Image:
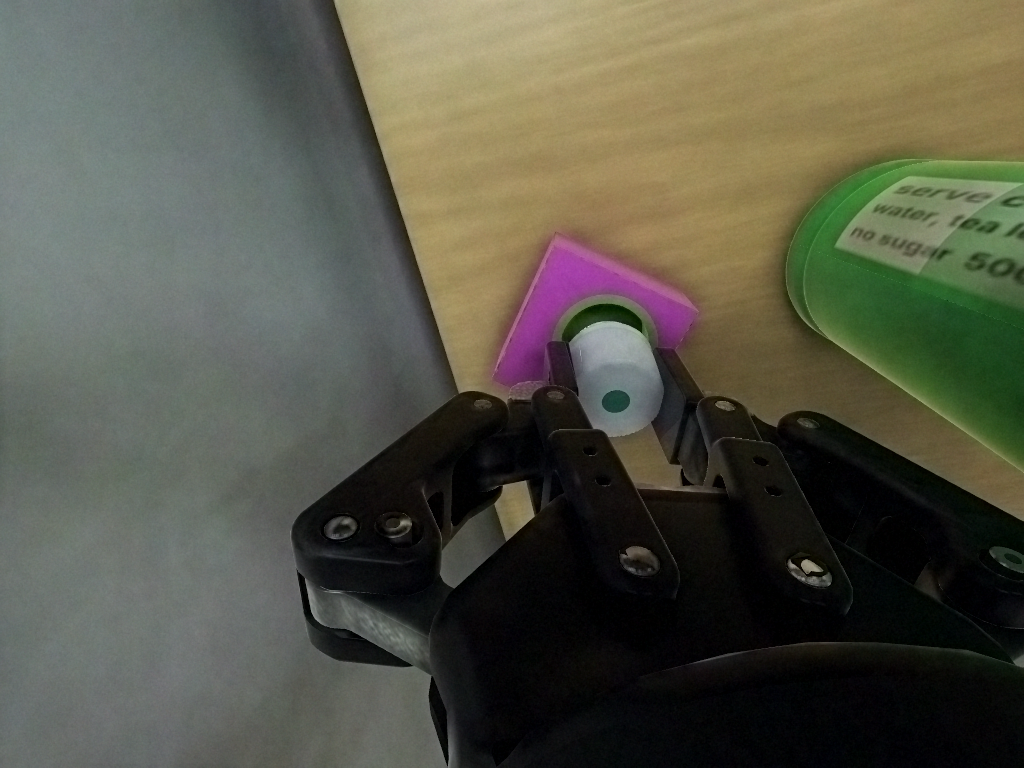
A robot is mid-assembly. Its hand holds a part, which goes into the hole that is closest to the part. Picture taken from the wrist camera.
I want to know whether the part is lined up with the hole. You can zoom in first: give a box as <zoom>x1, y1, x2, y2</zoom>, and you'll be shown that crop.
<zoom>540, 250, 720, 430</zoom>
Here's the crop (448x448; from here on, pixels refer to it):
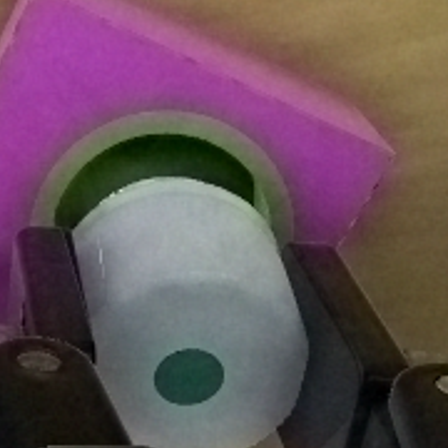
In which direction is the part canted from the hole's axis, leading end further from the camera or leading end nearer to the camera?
Nearer
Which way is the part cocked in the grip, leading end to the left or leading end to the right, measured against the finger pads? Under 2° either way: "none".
none
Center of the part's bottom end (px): x=162, y=256
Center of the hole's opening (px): x=160, y=239
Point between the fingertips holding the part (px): x=166, y=298
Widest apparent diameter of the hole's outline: 220 px
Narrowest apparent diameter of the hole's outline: 202 px
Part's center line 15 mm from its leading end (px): x=175, y=315
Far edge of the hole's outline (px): x=179, y=335
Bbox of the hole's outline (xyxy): [51, 134, 270, 337]
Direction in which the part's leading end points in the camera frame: [0.04, -0.57, 0.82]
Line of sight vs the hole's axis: 20°
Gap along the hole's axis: 5.7 mm
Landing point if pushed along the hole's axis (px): x=159, y=242
